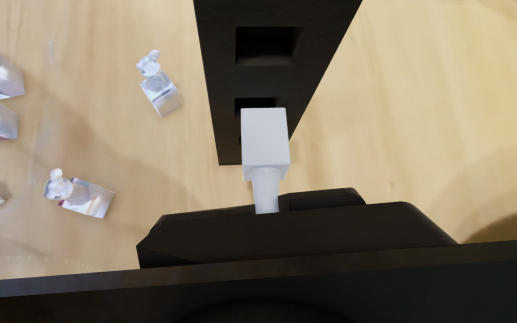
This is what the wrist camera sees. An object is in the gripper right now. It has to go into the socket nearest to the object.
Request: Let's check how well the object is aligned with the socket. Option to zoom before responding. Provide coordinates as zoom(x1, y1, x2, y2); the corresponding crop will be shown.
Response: zoom(190, 70, 370, 250)
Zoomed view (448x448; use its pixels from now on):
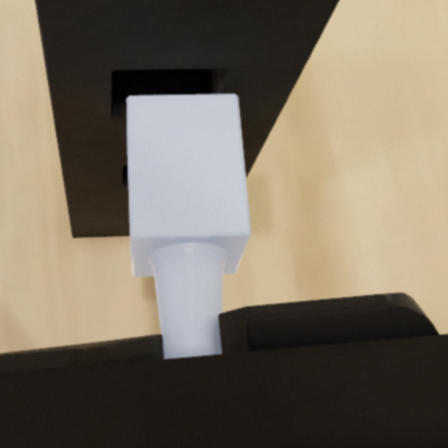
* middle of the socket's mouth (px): [166, 94]
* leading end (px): [179, 121]
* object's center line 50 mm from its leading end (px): [192, 335]
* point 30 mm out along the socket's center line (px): [173, 221]
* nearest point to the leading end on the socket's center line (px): [167, 119]
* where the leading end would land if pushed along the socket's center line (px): [178, 97]
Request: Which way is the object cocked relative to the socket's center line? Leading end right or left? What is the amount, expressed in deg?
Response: right, 0.2°
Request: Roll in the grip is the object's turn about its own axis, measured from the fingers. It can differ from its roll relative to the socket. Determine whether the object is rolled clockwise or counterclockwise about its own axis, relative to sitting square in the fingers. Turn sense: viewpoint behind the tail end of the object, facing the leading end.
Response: clockwise
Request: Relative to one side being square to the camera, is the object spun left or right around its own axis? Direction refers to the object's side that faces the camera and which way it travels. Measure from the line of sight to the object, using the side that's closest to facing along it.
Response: right
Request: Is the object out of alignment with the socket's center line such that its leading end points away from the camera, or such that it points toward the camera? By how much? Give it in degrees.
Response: away, 7.4°
